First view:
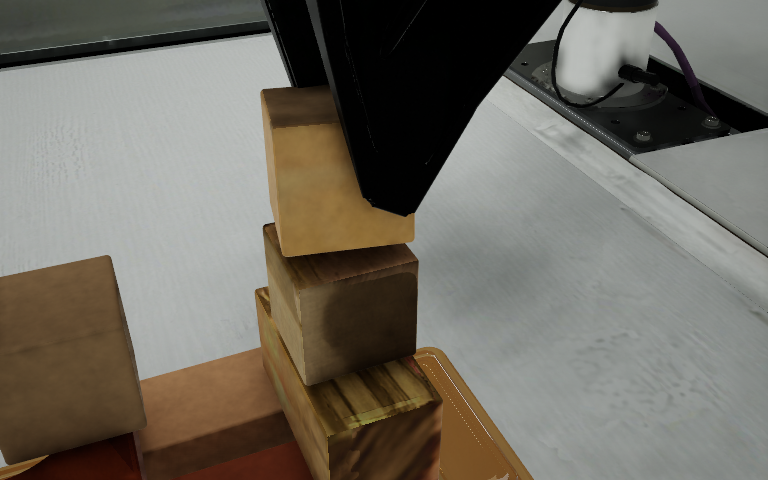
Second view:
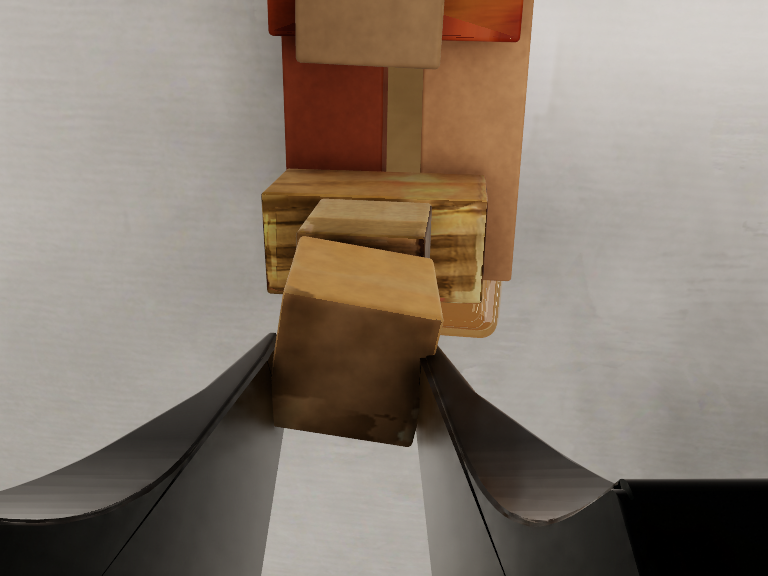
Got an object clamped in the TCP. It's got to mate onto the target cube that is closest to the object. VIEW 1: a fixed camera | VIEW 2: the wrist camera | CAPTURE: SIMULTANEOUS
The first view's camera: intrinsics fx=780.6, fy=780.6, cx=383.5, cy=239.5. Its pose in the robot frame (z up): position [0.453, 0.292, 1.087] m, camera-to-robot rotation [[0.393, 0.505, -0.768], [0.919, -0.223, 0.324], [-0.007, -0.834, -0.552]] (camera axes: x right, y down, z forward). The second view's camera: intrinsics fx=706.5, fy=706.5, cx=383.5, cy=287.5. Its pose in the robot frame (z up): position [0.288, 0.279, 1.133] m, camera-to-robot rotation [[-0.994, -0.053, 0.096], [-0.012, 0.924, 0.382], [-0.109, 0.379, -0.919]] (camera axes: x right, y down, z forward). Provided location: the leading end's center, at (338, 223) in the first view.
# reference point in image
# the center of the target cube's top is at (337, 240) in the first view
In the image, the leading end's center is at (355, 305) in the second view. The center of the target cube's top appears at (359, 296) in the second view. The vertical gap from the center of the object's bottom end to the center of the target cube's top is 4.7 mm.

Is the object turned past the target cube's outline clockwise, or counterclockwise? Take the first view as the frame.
clockwise
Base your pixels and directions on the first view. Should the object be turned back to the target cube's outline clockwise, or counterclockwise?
counterclockwise
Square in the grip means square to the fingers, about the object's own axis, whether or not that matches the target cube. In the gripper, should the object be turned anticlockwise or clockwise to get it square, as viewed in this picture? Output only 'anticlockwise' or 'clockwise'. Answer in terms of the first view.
anticlockwise
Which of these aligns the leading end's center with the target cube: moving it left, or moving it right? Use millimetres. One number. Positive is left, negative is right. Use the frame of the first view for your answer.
0.4
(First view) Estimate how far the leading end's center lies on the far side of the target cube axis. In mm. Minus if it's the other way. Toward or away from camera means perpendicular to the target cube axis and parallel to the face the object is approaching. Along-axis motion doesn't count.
0.0
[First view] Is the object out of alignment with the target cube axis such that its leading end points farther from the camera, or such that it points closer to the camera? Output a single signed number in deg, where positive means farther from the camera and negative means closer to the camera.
-7
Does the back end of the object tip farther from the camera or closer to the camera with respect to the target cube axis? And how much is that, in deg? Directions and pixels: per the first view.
farther, 7°
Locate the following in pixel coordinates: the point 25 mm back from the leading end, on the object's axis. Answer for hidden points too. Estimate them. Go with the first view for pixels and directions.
(333, 118)
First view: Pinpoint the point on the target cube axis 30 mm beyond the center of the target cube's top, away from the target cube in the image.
(332, 122)
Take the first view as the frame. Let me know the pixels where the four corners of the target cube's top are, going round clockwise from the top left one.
(260, 223), (371, 198), (421, 258), (297, 290)
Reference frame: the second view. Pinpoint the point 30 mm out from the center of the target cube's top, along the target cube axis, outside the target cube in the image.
(337, 358)
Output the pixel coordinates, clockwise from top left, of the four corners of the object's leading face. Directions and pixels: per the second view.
(300, 233), (434, 257), (406, 371), (282, 351)
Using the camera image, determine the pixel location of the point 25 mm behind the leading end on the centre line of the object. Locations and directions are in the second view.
(351, 364)
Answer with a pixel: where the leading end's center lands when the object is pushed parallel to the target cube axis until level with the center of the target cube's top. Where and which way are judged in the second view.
(358, 297)
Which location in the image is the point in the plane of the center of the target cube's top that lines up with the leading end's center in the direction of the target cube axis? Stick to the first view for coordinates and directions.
(339, 240)
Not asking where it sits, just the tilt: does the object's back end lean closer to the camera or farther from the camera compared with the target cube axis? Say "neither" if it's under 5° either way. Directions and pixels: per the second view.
neither
